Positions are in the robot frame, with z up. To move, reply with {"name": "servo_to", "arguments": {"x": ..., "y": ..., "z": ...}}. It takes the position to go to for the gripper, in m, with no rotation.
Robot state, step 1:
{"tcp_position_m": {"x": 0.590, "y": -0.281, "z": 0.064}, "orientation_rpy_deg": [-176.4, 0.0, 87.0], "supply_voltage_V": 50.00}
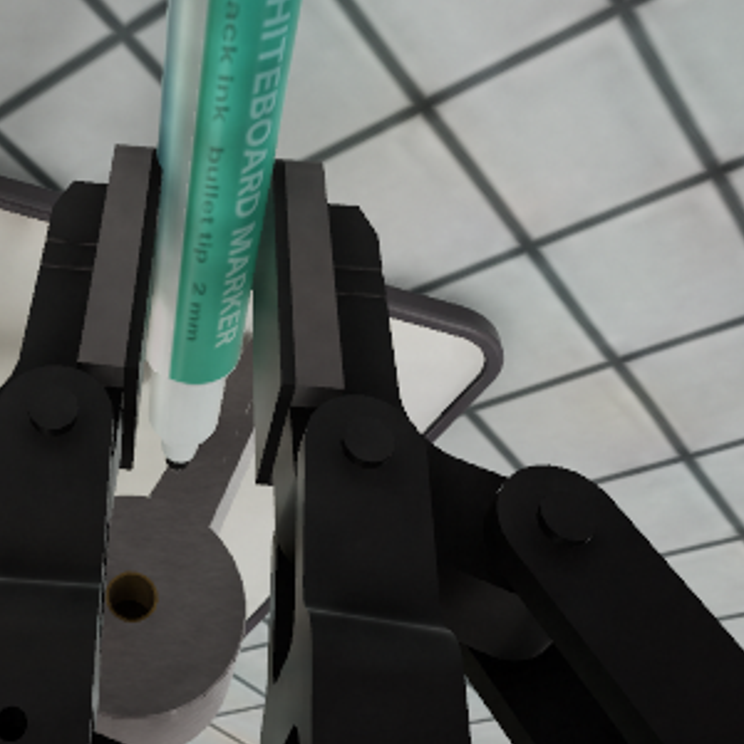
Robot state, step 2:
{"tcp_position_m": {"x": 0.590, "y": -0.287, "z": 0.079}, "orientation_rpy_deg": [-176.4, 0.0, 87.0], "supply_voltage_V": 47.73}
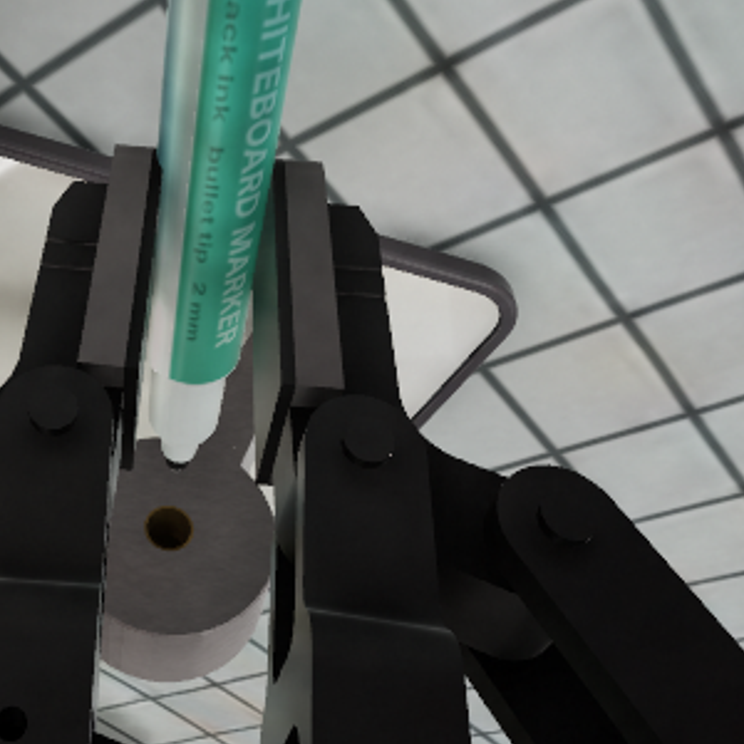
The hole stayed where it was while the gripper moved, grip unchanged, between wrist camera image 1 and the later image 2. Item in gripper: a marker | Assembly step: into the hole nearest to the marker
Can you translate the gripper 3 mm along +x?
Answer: {"name": "servo_to", "arguments": {"x": 0.593, "y": -0.287, "z": 0.079}}

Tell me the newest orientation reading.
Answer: [-176.4, 0.0, 87.0]
